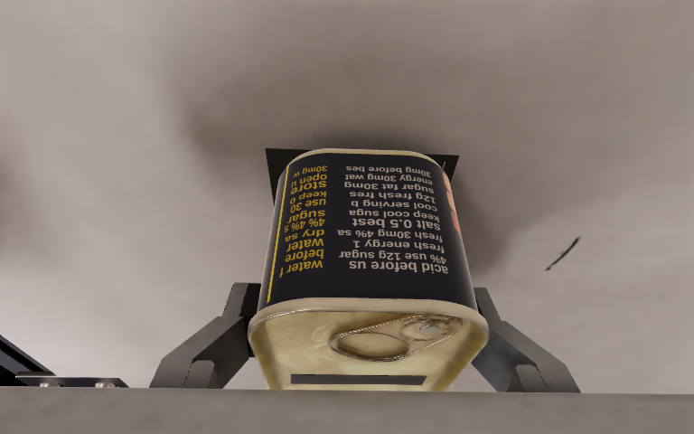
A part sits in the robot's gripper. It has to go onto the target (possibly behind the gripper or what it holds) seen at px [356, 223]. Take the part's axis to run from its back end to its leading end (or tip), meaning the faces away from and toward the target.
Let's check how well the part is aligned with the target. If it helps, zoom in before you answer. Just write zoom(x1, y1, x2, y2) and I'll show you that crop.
zoom(210, 40, 570, 400)
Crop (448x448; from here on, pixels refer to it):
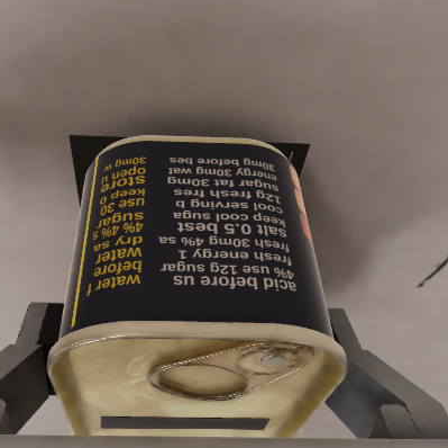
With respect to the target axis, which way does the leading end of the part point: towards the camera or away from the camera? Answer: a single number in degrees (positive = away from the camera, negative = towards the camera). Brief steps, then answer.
If it were straight, the part would be seen about 52° from end-on
It's seen about 56° from end-on
Its back end leans 56 - 52 = 4° away from the camera, so its leading end points towards the camera
Final answer: -4
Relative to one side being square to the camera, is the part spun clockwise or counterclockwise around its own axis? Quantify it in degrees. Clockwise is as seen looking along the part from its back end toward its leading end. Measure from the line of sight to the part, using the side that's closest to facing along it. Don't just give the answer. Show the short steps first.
Across its leading end, its midline runs from x=99, y=247 to x=266, y=251
Square to the camera, that would run from x=100, y=250 to x=267, y=248
So it's rolled about 4° clockwise
Final answer: Clockwise, 4°
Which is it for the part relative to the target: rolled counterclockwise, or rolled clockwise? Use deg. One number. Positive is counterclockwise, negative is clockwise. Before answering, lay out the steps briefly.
Across its leading end, its midline runs from x=99, y=247 to x=266, y=251
Matched to the target, that would run from x=99, y=246 to x=266, y=251
So it's rolled about 0°
Final answer: 0
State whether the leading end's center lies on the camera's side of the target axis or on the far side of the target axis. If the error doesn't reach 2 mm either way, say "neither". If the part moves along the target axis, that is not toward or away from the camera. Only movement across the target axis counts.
neither
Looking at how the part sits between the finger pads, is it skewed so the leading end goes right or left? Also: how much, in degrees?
0°
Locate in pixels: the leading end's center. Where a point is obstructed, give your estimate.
x=183, y=249
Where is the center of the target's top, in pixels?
x=182, y=229
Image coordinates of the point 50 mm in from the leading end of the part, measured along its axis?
x=186, y=424
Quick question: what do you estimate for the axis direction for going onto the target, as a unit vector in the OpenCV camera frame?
[0.00, -0.76, 0.65]
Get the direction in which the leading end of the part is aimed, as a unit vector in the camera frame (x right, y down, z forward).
[0.00, -0.80, 0.60]
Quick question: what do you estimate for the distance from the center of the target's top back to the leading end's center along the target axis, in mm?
7.0 mm
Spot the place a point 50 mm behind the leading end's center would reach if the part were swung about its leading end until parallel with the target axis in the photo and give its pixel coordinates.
x=186, y=420
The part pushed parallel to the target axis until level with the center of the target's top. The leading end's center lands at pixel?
x=183, y=230
